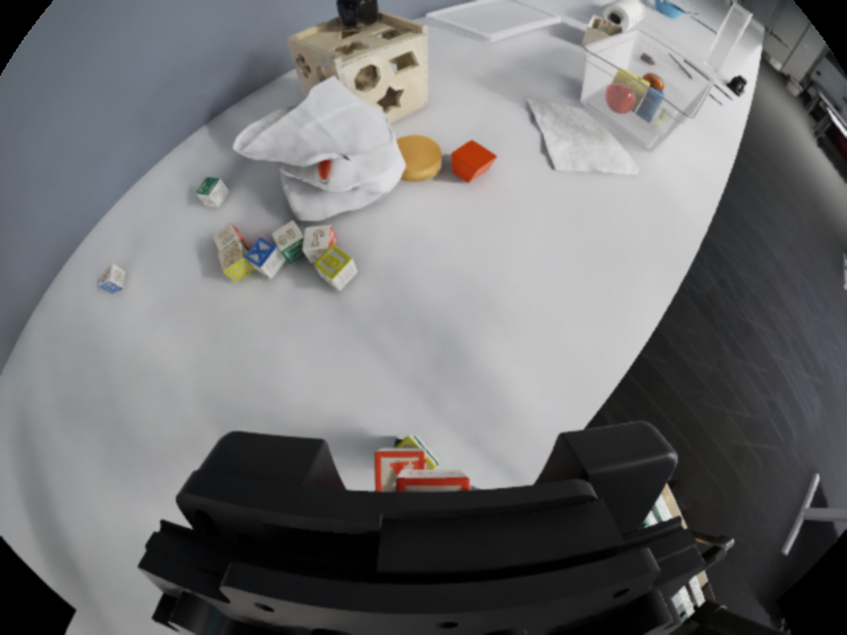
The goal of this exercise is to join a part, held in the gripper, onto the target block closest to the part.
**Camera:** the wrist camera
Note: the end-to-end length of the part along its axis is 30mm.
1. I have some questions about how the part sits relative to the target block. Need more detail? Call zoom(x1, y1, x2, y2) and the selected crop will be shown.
zoom(360, 410, 560, 610)
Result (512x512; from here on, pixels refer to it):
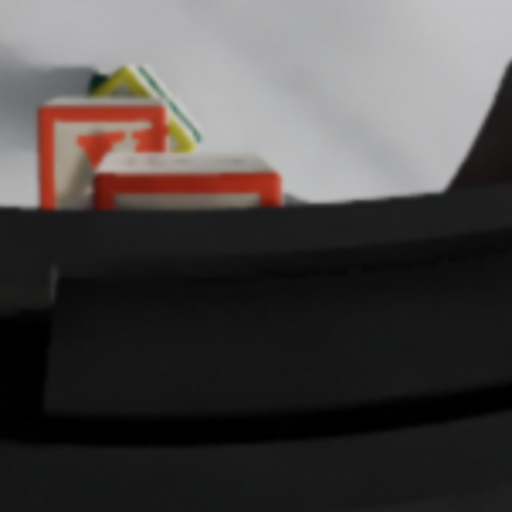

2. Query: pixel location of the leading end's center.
[183, 226]

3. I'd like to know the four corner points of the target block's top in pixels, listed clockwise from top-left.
[36, 104], [169, 105], [170, 231], [38, 229]

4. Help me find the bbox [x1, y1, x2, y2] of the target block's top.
[36, 104, 170, 231]

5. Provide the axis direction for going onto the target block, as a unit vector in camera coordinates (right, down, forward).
[0.01, 0.32, 0.95]

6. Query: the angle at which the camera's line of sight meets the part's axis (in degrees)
12.0°

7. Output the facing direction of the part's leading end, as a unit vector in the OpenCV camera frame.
[0.00, 0.32, 0.95]

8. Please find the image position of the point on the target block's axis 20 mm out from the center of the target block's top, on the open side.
[95, 182]

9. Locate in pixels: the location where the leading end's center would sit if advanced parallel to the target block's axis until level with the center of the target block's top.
[181, 195]

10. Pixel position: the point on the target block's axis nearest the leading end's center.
[89, 194]

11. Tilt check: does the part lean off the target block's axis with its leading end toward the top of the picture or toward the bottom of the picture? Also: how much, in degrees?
Can't tell exactly from this view: somewhere between 6.0° up and 32.0° down. A closer look or another angle would help.

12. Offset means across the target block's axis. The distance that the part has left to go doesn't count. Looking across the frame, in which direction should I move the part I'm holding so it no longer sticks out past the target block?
To the left.

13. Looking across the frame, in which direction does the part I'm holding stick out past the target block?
To the right.

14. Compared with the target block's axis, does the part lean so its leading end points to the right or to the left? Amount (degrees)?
Can't tell exactly from this view: somewhere between 5.0° left and 32.0° right. I'd look again from closer, or from another side.

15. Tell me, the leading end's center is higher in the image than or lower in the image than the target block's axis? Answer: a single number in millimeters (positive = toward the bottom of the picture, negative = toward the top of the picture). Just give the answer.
6.3

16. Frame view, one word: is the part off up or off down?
down

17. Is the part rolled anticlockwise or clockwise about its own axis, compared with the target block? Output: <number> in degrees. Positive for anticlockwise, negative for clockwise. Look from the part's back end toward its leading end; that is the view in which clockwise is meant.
-0.8

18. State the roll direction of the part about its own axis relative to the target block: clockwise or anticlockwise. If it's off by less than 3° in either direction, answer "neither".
neither

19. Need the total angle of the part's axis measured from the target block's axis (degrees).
0.7°
